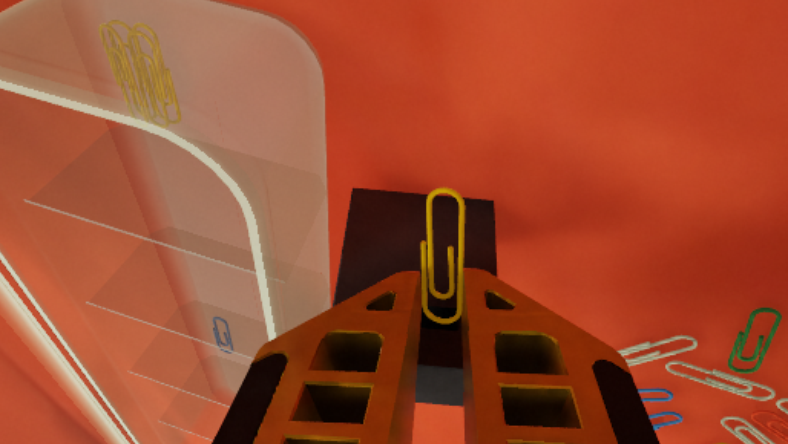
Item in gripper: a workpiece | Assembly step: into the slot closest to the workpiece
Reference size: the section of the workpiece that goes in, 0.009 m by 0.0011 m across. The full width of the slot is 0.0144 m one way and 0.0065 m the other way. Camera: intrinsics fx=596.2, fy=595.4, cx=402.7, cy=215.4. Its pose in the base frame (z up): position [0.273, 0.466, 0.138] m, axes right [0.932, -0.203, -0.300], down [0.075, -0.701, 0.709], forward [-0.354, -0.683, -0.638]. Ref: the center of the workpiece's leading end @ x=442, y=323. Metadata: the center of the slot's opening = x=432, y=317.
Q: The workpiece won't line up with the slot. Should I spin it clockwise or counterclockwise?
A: Spin it 11° counterclockwise.
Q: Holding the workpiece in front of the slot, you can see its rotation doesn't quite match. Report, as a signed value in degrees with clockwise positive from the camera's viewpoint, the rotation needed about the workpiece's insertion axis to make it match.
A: -11 degrees
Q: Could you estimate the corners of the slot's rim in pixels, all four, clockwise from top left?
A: x=404, y=303, x=461, y=308, x=461, y=331, x=402, y=326
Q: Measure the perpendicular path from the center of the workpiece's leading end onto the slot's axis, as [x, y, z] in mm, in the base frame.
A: [-3.1, 0.9, -7.7]
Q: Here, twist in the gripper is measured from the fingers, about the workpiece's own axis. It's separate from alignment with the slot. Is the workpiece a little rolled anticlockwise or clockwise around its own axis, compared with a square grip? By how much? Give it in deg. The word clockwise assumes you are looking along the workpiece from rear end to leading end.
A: clockwise, 10 deg
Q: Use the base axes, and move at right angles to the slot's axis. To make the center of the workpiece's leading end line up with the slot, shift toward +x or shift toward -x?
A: -x
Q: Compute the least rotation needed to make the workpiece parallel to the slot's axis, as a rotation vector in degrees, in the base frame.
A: [13, -4, -11]
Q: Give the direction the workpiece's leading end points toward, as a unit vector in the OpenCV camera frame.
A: [0.04, 0.84, 0.54]
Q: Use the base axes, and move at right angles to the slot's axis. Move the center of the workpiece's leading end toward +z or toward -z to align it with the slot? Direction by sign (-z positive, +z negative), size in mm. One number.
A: 8
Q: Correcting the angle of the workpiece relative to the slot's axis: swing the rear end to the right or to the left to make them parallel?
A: right
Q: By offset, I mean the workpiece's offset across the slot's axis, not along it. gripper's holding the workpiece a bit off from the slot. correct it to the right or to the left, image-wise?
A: to the left
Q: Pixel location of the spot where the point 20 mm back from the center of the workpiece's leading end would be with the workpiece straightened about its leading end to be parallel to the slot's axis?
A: x=453, y=270
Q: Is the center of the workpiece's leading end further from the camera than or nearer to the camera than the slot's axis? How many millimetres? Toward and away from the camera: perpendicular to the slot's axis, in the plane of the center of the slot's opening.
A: nearer, 8 mm
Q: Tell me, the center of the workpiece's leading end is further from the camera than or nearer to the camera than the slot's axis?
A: nearer
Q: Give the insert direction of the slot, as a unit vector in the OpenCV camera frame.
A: [-0.06, 0.65, 0.75]
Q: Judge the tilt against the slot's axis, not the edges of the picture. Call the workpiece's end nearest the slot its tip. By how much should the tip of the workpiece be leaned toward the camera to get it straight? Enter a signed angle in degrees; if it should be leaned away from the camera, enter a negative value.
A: -15°
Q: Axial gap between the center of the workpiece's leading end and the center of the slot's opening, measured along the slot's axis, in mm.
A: 11 mm
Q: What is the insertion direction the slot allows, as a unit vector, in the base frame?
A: [-0.28, -0.96, 0.00]
